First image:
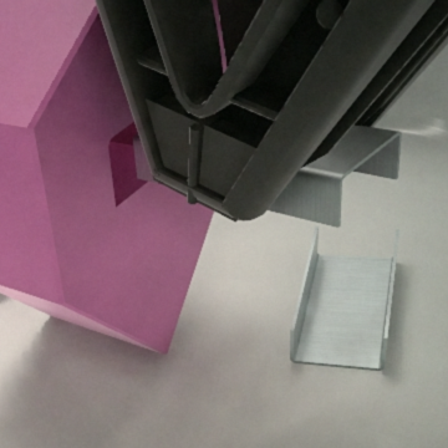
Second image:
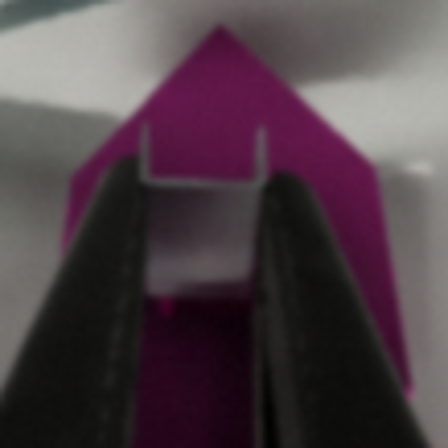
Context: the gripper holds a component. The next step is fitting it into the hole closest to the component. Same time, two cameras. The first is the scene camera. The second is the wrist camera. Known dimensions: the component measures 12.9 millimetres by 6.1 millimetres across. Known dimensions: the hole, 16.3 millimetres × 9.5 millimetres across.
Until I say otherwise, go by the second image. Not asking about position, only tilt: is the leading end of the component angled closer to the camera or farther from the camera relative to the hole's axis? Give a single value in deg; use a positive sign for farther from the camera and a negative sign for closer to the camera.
2
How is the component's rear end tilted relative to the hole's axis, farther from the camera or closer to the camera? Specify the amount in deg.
2° closer
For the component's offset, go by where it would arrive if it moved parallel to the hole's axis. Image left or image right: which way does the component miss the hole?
Image left
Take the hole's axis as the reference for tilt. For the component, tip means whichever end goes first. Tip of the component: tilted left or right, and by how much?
Left by 5°
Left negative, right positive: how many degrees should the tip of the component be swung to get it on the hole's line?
5°
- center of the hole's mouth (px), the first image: [147, 147]
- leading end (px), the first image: [166, 137]
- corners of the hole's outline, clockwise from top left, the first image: [107, 140], [178, 89], [183, 153], [115, 207]
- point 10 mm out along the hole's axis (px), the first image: [213, 158]
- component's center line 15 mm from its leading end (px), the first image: [262, 156]
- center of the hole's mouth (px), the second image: [223, 269]
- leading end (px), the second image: [198, 268]
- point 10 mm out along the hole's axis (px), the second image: [217, 233]
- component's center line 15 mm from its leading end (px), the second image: [200, 214]
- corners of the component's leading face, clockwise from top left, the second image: [148, 240], [249, 243], [250, 298], [145, 295]
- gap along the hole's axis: 0.0009 m
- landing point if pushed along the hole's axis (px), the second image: [199, 272]
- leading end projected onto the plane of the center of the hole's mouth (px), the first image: [160, 136]
